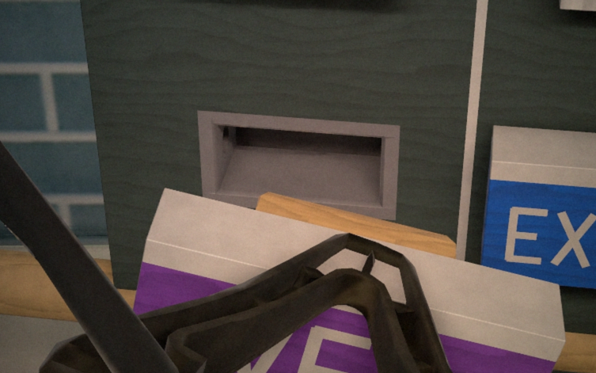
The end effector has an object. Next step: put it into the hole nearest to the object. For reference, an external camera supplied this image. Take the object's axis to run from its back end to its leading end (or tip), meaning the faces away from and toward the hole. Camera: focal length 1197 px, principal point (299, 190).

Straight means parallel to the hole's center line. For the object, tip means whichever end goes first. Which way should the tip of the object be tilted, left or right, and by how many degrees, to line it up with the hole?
Right, 2.8 degrees

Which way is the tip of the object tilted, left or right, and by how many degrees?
Left, 2.8 degrees

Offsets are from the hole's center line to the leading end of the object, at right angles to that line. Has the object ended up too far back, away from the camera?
No

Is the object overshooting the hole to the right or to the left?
right

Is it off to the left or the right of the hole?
right

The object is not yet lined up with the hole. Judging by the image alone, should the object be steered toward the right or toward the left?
Toward the left

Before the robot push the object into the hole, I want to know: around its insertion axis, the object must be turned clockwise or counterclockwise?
Counterclockwise
